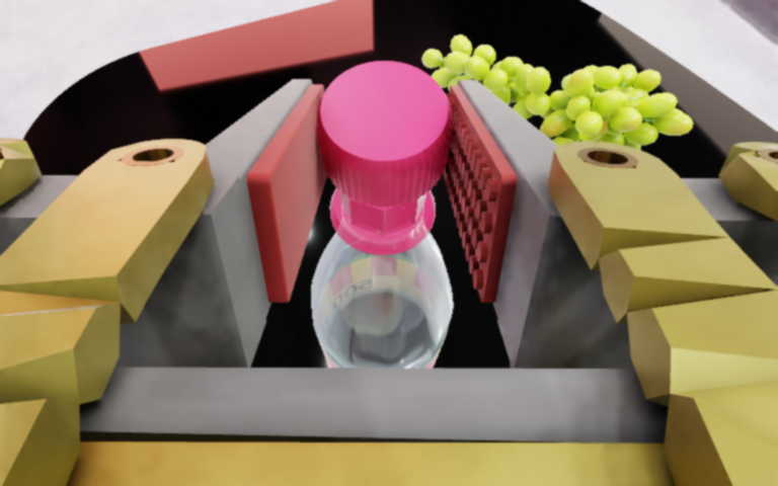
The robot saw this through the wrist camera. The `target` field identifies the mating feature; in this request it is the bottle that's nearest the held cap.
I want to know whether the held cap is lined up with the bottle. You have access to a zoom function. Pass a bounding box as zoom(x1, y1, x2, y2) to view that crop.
zoom(320, 40, 540, 260)
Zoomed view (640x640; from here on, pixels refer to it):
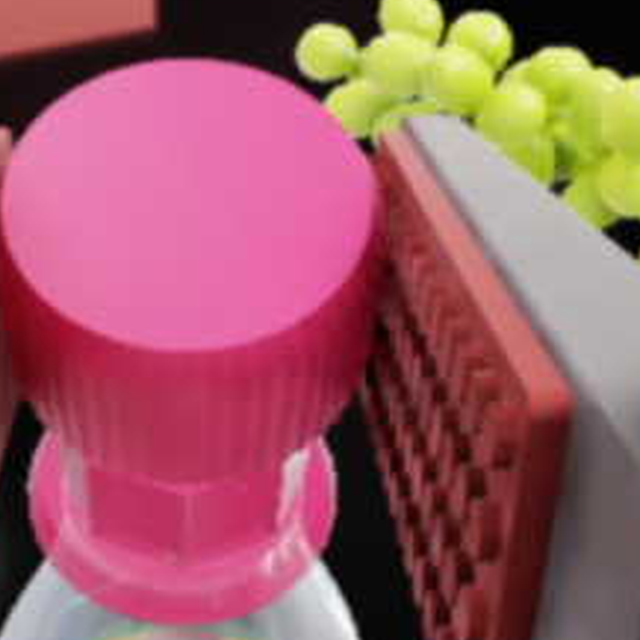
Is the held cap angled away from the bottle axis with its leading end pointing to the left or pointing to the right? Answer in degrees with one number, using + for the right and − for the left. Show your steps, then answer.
Leading end at [188, 328]
10 mm back along its center line: [187, 250]
If it were straight, that would be at [189, 239]
The difference has a component of 2.4 px to the left
At about 12.93 px/mm, that's 2.4 / 12.93 = 0.2 mm
Its top leans asin(0.2 / 10) = 1° that way, so its leading end points to the right
=> 1
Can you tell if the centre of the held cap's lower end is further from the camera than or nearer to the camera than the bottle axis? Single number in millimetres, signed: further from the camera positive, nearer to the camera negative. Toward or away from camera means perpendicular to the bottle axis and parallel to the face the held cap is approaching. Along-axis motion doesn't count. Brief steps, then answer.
Leading end at [188, 328], bottle at [183, 384]
Gap along the axis ≈ 10.2 mm
Pushed straight on, it lands at [187, 404]
Its miss has a component of 20.3 px nearer to the camera
Scale that way ≈ 8.5 px/mm
Offset = 20.3 / 8.5 = 2.4 mm
=> -2.4
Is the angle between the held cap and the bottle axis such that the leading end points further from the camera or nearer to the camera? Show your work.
If it were straight, the held cap would be seen about 42° from end-on
It's seen about 36° from end-on
Its top leans 42 - 36 = 6° nearer to the camera, so its leading end points further from the camera
=> Further
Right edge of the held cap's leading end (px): [368, 329]
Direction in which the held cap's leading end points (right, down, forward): [0.00, 0.41, 0.91]
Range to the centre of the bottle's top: 11.7 cm
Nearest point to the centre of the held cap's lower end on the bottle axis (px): [184, 306]
